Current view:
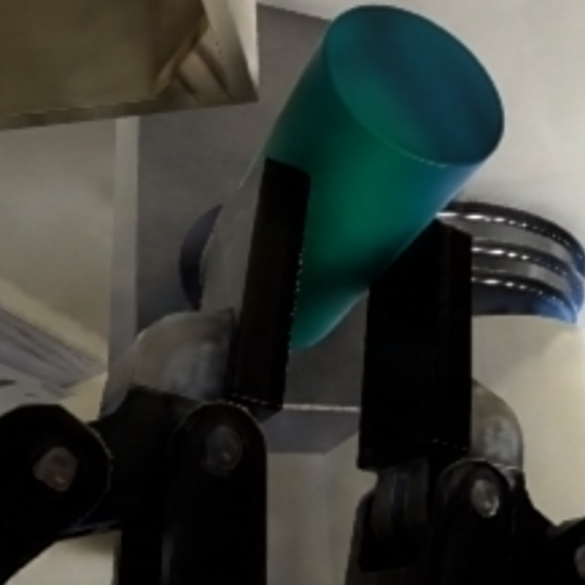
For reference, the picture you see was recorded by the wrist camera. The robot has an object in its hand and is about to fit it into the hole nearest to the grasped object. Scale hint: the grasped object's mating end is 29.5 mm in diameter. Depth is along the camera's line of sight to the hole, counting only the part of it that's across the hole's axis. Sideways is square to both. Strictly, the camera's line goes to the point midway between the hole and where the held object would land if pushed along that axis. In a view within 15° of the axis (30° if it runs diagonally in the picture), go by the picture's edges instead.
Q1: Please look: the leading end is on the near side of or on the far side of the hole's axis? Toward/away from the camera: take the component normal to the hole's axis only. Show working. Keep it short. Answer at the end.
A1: Leading end at (271, 283), hole at (263, 273)
Gap along the axis ≈ 7.6 mm
Pushed straight in, it lands at (260, 299)
Its miss has a component of 22.7 px to the near side
Scale that way ≈ 4.19 px/mm
Offset = 22.7 / 4.19 = 5.4 mm
Answer: Near side

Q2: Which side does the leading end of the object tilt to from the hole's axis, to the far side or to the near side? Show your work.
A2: If it were straight, the object would be seen about 31° from end-on
It's seen about 37° from end-on
Its tail end leans 37 - 31 = 6° to the far side, so its leading end points to the near side
Answer: Near side
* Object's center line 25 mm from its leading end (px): (322, 212)
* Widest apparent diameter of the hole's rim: 171 px
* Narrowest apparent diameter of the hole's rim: 144 px
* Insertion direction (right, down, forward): [-0.39, 0.39, 0.84]
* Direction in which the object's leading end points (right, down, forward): [-0.42, 0.46, 0.78]
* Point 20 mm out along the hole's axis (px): (295, 228)
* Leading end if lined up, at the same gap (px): (275, 257)
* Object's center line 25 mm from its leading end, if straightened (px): (316, 223)
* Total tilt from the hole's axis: 6 degrees
